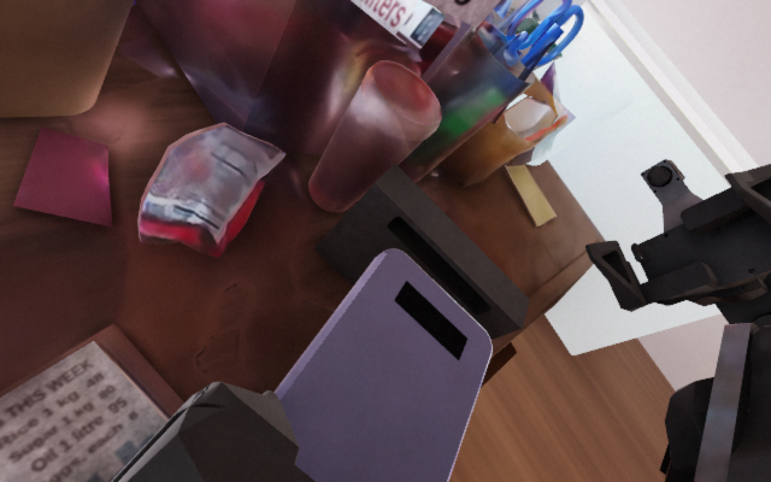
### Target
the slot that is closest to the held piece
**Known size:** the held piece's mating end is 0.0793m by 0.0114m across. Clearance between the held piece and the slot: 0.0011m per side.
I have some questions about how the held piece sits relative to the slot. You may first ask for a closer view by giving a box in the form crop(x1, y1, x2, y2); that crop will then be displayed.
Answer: crop(240, 102, 620, 482)
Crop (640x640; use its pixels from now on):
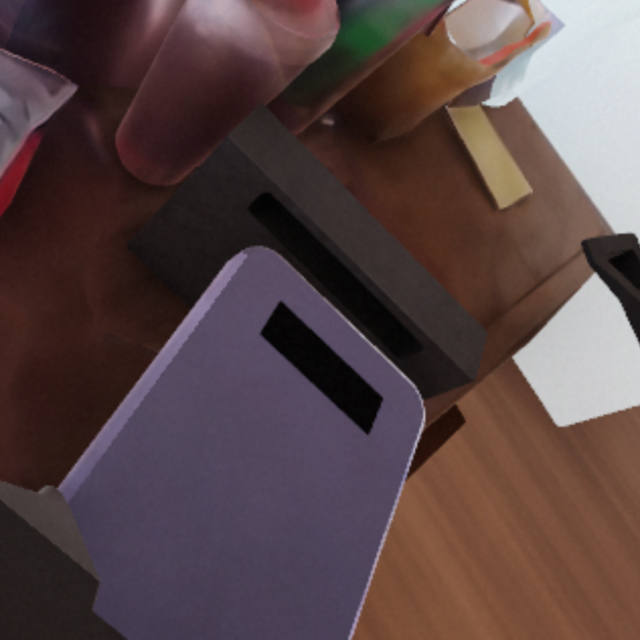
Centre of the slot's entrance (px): [336, 277]
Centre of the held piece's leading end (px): [337, 322]
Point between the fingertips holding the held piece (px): [175, 627]
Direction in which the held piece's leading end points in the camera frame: [0.46, -0.60, 0.65]
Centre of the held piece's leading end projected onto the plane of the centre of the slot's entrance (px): [364, 271]
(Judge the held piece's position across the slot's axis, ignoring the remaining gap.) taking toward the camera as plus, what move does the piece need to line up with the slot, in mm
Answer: -9 mm
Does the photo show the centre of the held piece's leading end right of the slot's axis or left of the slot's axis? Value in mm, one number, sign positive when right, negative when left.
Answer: 8
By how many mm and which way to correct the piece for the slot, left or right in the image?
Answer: 8 mm left
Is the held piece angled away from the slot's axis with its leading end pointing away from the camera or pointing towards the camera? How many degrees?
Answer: 5° towards
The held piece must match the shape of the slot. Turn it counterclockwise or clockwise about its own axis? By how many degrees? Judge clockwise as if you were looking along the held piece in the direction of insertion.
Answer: 1° counterclockwise
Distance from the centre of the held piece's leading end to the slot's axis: 12 mm
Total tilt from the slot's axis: 5°
